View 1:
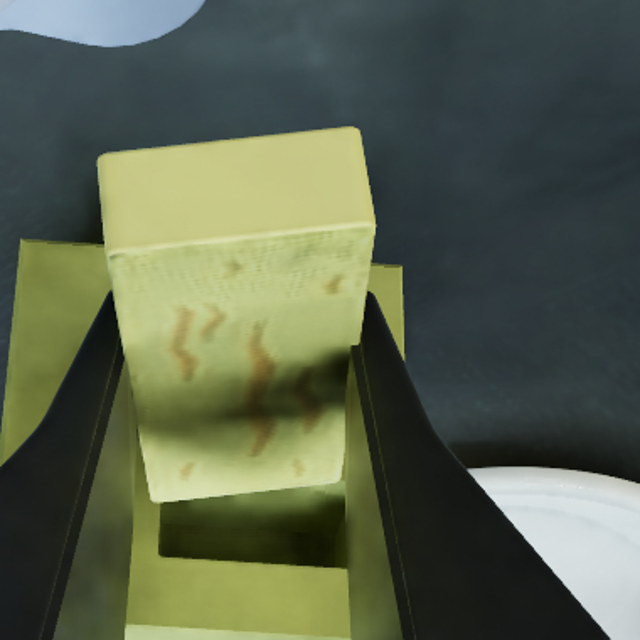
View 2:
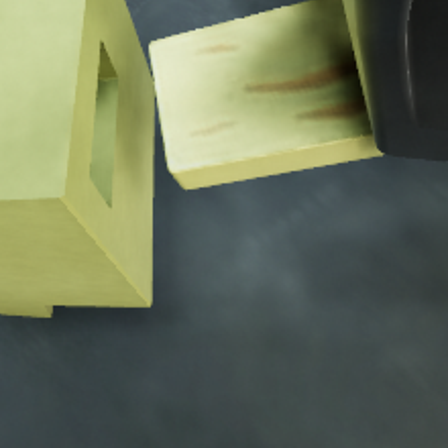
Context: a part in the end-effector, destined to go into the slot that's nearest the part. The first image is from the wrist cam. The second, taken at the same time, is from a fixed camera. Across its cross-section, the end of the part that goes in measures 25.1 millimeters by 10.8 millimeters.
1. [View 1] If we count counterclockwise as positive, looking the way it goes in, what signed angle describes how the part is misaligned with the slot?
8°
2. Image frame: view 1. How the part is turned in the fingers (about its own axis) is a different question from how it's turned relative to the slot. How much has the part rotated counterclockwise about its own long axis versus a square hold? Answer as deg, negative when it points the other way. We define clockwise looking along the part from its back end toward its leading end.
8
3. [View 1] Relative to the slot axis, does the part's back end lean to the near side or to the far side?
Near side
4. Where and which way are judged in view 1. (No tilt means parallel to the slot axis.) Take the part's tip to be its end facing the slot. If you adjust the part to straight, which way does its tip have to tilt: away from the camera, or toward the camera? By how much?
Toward the camera, 6 degrees
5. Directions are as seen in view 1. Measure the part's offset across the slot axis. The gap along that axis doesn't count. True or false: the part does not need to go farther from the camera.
True
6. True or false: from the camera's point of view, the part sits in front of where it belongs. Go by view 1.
False
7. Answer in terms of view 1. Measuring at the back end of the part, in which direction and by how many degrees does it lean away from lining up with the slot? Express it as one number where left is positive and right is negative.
+5°
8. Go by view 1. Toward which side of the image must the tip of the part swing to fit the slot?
Left
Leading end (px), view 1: (241, 455)
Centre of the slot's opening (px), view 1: (258, 518)
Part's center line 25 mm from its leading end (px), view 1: (239, 386)
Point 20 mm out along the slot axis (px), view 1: (276, 461)
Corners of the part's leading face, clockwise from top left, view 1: (143, 427), (329, 406), (341, 483), (151, 504)
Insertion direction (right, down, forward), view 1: [-0.07, 0.51, 0.86]
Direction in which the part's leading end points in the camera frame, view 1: [0.04, 0.45, 0.89]
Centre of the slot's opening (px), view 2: (105, 121)
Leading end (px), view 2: (164, 115)
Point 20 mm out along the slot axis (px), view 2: (224, 111)
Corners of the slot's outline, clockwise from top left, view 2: (100, 37), (118, 78), (111, 210), (89, 177)
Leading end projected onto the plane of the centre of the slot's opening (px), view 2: (114, 119)
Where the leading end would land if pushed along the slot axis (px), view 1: (234, 481)
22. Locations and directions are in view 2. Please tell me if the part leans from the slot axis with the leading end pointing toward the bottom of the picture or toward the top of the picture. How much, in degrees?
Down, 7°
